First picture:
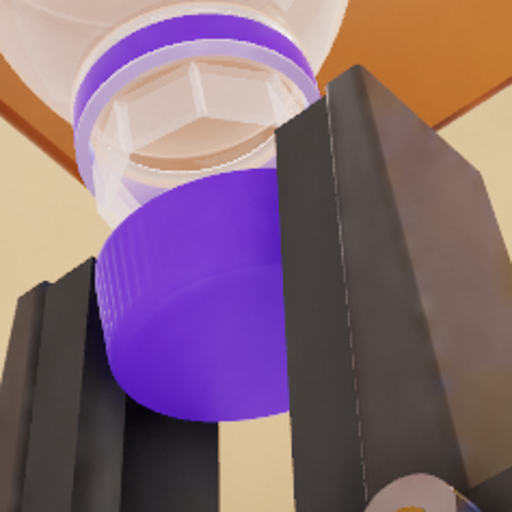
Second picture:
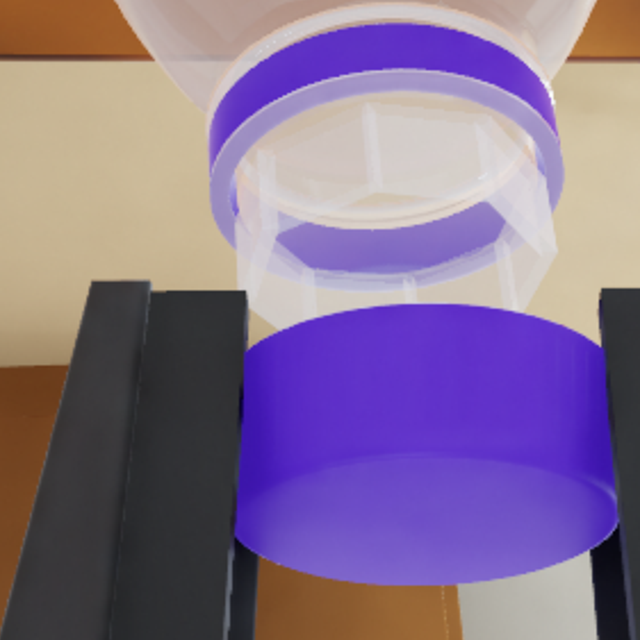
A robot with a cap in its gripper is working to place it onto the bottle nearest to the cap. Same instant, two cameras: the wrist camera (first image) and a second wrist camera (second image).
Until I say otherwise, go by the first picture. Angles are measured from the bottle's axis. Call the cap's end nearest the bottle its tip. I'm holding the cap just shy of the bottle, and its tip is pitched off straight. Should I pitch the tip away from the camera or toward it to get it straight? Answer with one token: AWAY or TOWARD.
AWAY
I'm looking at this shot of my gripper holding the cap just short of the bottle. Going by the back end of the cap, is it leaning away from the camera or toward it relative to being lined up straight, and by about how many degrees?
Away from the camera, 7.2°
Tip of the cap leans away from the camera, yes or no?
No
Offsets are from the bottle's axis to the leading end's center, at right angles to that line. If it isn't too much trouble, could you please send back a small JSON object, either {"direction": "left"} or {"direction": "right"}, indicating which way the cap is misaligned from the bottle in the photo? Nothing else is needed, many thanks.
{"direction": "right"}
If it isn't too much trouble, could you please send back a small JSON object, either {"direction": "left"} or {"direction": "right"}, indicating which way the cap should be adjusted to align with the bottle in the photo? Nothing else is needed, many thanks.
{"direction": "left"}
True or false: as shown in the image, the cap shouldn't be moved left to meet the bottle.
False
